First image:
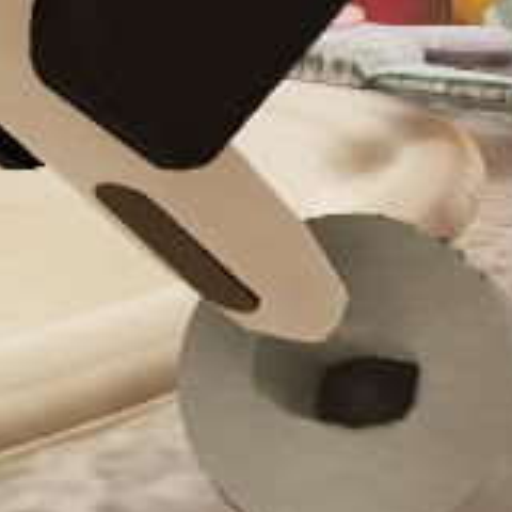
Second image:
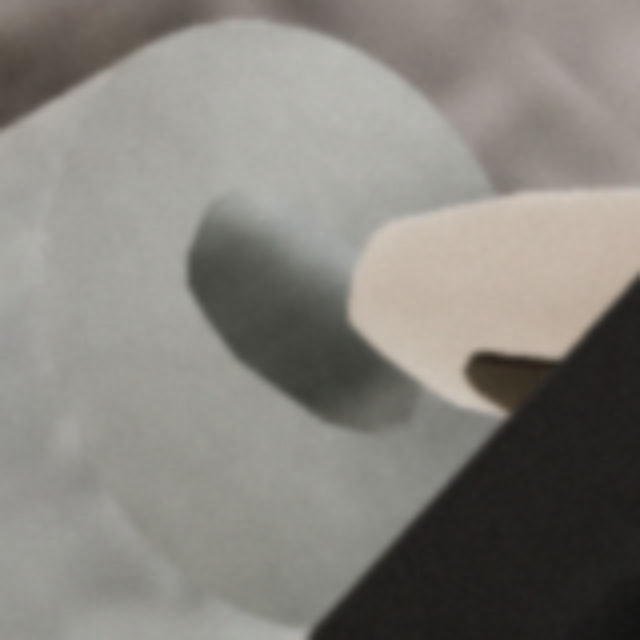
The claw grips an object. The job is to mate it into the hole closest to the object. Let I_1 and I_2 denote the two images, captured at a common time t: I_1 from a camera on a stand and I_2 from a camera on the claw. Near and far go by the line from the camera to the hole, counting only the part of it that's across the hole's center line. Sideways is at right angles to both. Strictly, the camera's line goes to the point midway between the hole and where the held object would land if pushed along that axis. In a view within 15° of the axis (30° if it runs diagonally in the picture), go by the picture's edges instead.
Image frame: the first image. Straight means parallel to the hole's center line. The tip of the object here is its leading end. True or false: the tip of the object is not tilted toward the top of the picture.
True
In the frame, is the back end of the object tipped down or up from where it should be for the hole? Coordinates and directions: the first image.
up
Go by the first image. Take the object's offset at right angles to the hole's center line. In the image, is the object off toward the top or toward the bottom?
Top
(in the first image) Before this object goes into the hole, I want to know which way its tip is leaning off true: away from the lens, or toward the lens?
Toward the lens
